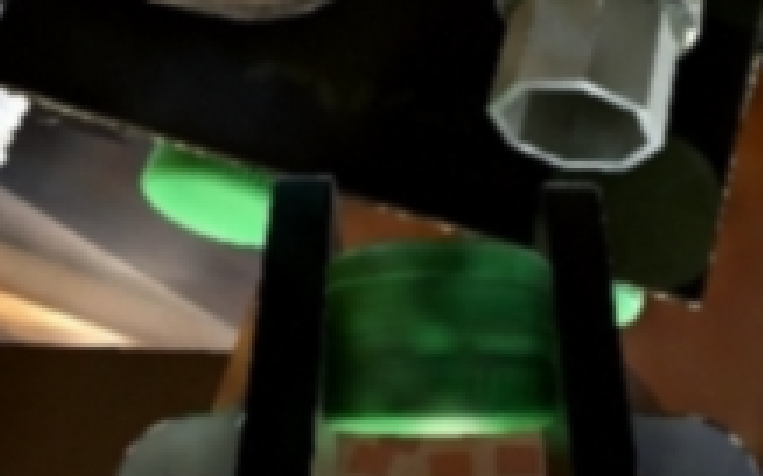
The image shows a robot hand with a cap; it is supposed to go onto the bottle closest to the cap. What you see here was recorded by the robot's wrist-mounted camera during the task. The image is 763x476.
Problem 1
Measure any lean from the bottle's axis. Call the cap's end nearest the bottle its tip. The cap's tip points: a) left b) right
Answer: a
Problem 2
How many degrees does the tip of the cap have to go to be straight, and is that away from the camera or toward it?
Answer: 10°, away from the camera
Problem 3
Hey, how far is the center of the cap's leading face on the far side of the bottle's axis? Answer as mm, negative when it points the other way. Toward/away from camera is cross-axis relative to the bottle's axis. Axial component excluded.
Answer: +2.1
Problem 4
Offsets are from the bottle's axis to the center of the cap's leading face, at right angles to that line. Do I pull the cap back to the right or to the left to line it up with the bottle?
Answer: right
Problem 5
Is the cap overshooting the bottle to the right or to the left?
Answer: left
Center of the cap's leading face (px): (438, 261)
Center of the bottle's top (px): (573, 128)
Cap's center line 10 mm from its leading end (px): (438, 355)
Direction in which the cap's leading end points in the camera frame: [-0.01, -0.92, 0.39]
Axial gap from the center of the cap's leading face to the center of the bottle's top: 19.0 mm
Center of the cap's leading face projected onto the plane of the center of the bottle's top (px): (476, 114)
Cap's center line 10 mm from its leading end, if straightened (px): (415, 349)
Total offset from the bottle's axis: 11.7 mm
